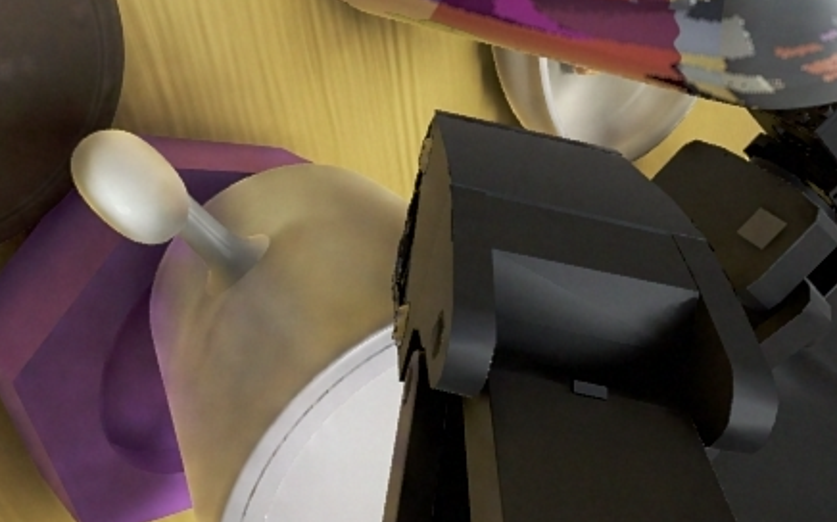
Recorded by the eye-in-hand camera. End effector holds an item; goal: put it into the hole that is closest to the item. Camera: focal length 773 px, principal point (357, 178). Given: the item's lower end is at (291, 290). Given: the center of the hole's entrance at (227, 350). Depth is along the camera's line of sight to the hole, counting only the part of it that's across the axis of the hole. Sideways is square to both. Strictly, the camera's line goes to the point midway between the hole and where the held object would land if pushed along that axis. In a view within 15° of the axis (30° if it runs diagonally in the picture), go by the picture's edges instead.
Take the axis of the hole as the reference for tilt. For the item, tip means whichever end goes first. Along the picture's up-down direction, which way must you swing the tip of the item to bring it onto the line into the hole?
Downward
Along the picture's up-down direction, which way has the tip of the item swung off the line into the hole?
Upward
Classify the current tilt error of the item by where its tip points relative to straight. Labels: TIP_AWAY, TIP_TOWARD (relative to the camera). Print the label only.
TIP_AWAY
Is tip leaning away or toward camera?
away
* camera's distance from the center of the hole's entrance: 23.6 cm
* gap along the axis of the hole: 15.0 mm
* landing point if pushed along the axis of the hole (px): (258, 269)
